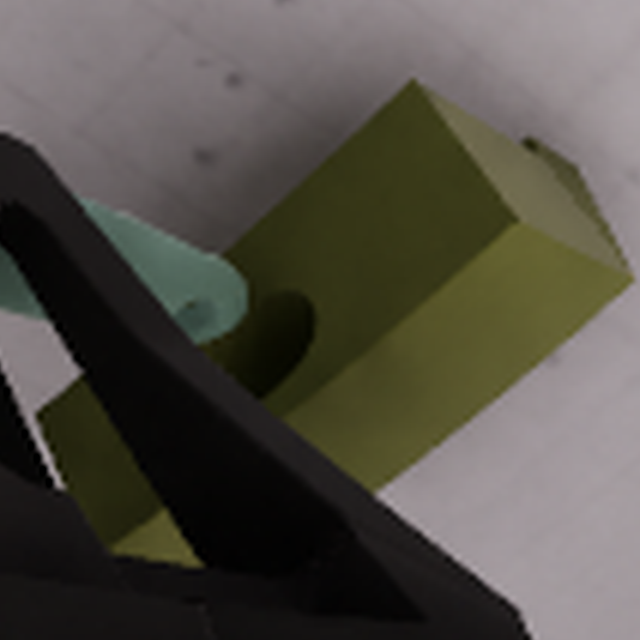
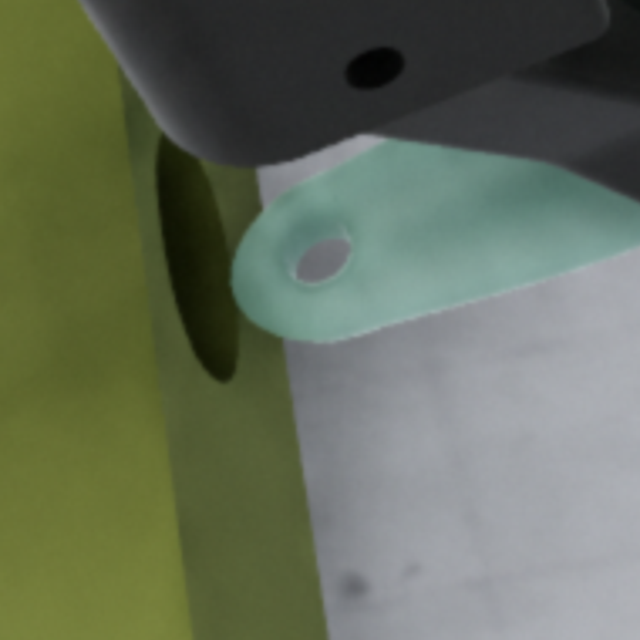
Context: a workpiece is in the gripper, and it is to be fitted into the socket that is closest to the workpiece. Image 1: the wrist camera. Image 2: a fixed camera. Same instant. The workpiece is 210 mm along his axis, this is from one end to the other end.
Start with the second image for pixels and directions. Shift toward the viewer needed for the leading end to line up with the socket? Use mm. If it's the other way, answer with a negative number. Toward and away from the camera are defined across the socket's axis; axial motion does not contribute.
4
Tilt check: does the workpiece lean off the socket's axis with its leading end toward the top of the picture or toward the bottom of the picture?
down
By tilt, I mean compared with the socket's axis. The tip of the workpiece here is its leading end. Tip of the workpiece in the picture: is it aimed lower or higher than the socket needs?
lower
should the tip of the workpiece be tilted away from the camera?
yes
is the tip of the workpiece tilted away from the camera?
no
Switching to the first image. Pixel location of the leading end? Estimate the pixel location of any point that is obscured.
(236, 316)
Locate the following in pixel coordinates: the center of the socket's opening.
(247, 357)
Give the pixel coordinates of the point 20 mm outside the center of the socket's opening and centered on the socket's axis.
(149, 332)
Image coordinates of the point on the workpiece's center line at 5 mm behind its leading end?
(208, 307)
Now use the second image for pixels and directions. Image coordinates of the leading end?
(234, 296)
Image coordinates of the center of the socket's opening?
(197, 254)
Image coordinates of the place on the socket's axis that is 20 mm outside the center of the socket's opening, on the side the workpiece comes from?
(419, 169)
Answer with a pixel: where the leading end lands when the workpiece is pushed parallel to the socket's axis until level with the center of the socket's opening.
(233, 296)
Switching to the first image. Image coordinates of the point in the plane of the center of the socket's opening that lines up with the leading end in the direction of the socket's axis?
(237, 316)
